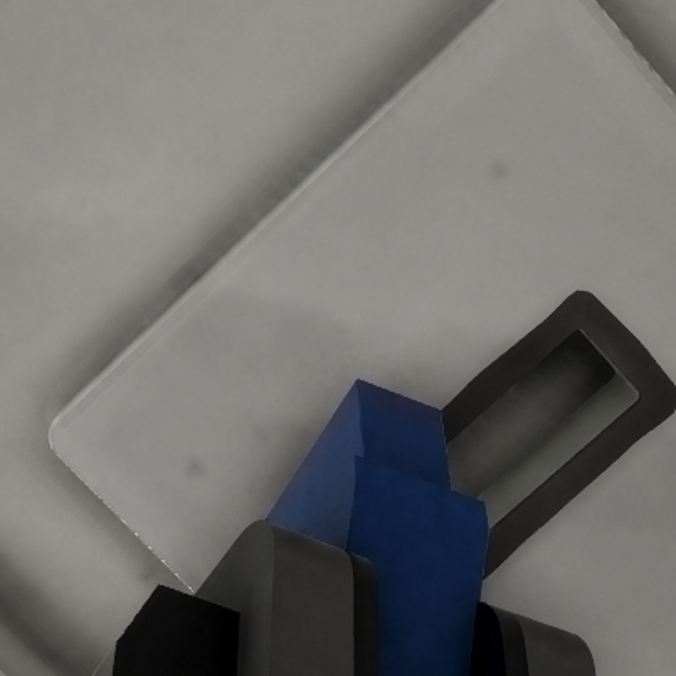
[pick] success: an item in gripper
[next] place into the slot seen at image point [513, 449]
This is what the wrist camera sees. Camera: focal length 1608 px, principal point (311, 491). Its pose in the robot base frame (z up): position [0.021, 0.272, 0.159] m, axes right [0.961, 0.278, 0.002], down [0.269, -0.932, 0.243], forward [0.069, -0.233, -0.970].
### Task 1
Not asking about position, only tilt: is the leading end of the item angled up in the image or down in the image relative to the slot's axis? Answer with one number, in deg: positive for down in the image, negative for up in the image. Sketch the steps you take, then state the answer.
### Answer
Leading end at (337, 485)
10 mm back along its center line: (343, 588)
If it were straight, that would be at (340, 522)
The difference has a component of 71.3 px down in the image
At about 14.71 px/mm, that's 71.3 / 14.71 = 4.8 mm
Its tail end leans asin(4.8 / 10) = 29° that way, so its leading end points up in the image
Answer: -29
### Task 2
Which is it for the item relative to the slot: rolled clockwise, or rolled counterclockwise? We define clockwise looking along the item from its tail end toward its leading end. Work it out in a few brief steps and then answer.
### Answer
Across its leading end, its midline runs from (296, 471) to (378, 499)
Matched to the slot, that would run from (306, 460) to (367, 509)
So it's rolled about 21° counterclockwise
Answer: counterclockwise
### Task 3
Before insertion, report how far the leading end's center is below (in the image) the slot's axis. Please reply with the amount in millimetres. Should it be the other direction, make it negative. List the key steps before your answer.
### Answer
Leading end at (337, 485), slot at (513, 449)
Gap along the axis ≈ 6.6 mm
Pushed straight in, it lands at (336, 464)
Its miss has a component of 14.4 px down in the image
Scale that way ≈ 13.09 px/mm
Offset = 14.4 / 13.09 = 1.1 mm
Answer: +1.1
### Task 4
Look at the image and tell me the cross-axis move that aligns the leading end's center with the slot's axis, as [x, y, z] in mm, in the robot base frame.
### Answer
[12.4, 4.7, 0.0]
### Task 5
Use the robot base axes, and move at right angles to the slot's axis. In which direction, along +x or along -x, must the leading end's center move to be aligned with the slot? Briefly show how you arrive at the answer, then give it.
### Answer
Move right ≈ 13.2 mm, along [0.96, 0.28, 0.00]
Move down in the image ≈ -1.1 mm, along [0.28, -0.96, 0.00]
x: 13.2 × 0.96 + -1.1 × 0.28 = 12.4 mm
Answer: +x
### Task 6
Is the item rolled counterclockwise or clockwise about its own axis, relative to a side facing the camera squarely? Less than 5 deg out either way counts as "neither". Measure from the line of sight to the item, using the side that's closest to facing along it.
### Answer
clockwise
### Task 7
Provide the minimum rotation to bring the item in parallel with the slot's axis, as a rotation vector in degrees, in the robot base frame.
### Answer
[-27, -9, 0]
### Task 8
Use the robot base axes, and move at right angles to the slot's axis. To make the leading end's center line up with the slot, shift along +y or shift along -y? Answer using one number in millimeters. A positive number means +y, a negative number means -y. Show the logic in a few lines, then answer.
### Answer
Move right ≈ 13.2 mm, along [0.96, 0.28, 0.00]
Move down in the image ≈ -1.1 mm, along [0.28, -0.96, 0.00]
y: 13.2 × 0.28 + -1.1 × -0.96 = 4.8 mm
Answer: +4.8
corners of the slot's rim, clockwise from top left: (382, 500), (580, 324), (646, 398), (449, 570)
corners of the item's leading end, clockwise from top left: (357, 377), (442, 408), (320, 581), (241, 556)
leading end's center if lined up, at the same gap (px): (525, 470)
